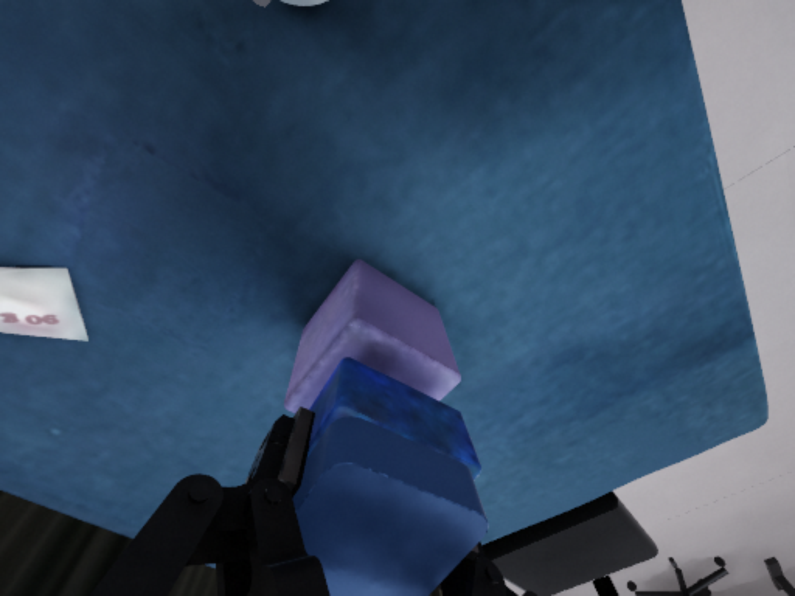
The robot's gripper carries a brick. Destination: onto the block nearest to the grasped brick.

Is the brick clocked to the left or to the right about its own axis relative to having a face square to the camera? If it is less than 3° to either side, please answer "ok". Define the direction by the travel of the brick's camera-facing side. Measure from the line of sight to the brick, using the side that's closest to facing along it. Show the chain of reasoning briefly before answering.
Across its leading end, its midline runs from (309, 408) to (426, 459)
Square to the camera, that would run from (301, 438) to (437, 432)
So it's rolled about 31° to the right
Answer: right
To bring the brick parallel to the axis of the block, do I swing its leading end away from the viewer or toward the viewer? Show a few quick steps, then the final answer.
If it were straight, the brick would be seen about 52° from end-on
It's seen about 42° from end-on
Its back end leans 52 - 42 = 10° toward the viewer, so its leading end points away from the viewer
Answer: toward
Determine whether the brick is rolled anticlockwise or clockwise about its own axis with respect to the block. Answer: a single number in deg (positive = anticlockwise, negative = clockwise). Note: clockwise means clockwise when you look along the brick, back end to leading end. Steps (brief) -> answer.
Across its leading end, its midline runs from (309, 408) to (426, 459)
Matched to the block, that would run from (312, 404) to (423, 463)
So it's rolled about 4° anticlockwise
Answer: 4
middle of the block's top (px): (372, 396)
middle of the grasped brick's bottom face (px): (370, 435)
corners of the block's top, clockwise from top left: (355, 322), (462, 381), (386, 452), (282, 410)
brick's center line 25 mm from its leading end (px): (371, 480)
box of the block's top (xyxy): [282, 322, 462, 452]
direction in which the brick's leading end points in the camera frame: [-0.08, -0.35, 0.94]
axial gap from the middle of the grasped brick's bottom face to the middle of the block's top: 24.2 mm
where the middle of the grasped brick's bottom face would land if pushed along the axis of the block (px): (370, 396)
